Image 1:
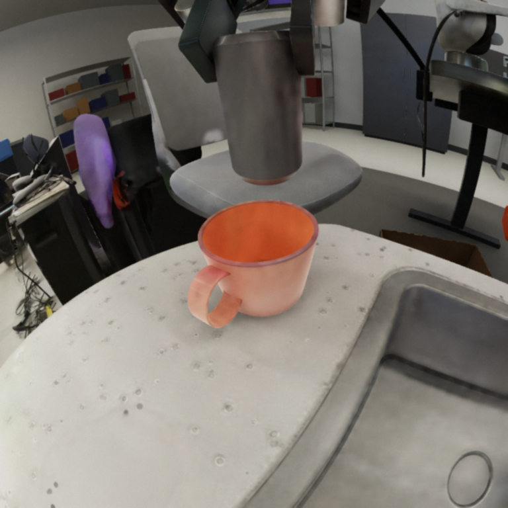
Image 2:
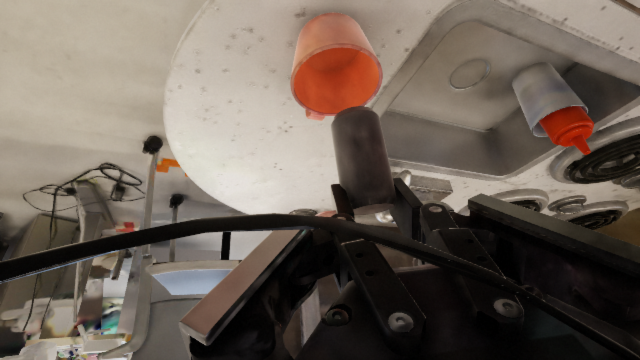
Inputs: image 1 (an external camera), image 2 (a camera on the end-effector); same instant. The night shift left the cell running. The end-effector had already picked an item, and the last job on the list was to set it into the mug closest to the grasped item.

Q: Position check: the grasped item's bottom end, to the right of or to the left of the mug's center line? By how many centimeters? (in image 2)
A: right, 0.68 cm
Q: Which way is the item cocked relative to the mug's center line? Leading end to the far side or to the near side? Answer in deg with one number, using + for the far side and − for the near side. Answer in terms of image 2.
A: -12
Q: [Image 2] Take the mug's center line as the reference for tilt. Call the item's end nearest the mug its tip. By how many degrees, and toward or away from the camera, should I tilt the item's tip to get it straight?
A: 12 degrees, away from the camera.
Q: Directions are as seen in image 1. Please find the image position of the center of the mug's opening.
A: (257, 225)
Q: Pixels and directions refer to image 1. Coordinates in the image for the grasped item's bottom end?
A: (267, 169)
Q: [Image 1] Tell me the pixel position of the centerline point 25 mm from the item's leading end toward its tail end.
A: (262, 112)
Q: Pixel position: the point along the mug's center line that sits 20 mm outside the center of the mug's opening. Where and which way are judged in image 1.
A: (253, 186)
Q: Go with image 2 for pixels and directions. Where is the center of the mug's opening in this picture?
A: (336, 85)
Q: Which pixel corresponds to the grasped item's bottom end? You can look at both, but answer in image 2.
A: (353, 117)
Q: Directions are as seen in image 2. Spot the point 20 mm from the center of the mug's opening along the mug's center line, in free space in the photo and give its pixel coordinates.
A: (340, 109)
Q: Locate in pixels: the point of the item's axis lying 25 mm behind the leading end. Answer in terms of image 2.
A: (361, 157)
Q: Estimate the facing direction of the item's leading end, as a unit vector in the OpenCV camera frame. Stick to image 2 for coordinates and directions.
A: [-0.13, -0.94, 0.32]
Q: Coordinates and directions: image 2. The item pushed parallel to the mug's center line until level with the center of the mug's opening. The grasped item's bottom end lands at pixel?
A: (347, 83)
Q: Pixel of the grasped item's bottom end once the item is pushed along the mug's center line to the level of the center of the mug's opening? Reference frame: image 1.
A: (271, 225)
